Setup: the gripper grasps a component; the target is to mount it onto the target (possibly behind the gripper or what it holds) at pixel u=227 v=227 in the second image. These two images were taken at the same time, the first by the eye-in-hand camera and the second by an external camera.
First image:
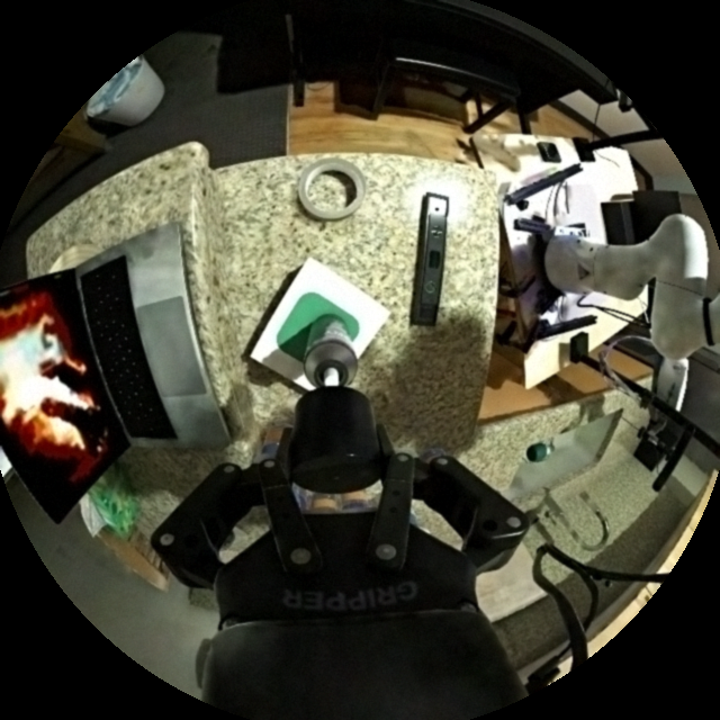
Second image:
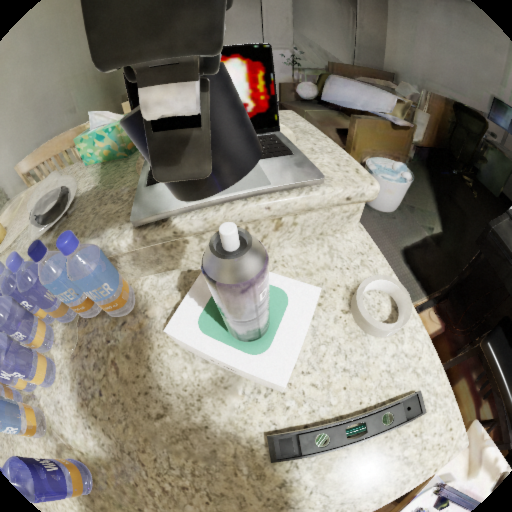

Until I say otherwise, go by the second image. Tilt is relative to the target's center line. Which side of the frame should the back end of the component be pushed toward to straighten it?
Right

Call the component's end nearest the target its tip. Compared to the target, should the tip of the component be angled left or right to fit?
Left.
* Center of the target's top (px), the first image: [331, 382]
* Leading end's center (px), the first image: [333, 413]
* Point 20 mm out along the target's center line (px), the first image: [332, 394]
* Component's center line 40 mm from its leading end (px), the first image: [335, 467]
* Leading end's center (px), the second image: [215, 166]
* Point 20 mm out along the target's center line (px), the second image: [222, 202]
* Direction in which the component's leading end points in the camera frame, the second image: [0.35, 0.55, 0.76]
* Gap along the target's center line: 44 mm
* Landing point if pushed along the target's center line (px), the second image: [227, 227]
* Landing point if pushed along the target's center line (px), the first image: [332, 383]

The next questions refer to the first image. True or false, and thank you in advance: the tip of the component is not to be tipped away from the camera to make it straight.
False

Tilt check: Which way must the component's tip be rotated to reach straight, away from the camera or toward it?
The tip must be rotated 17.2° away from the camera.
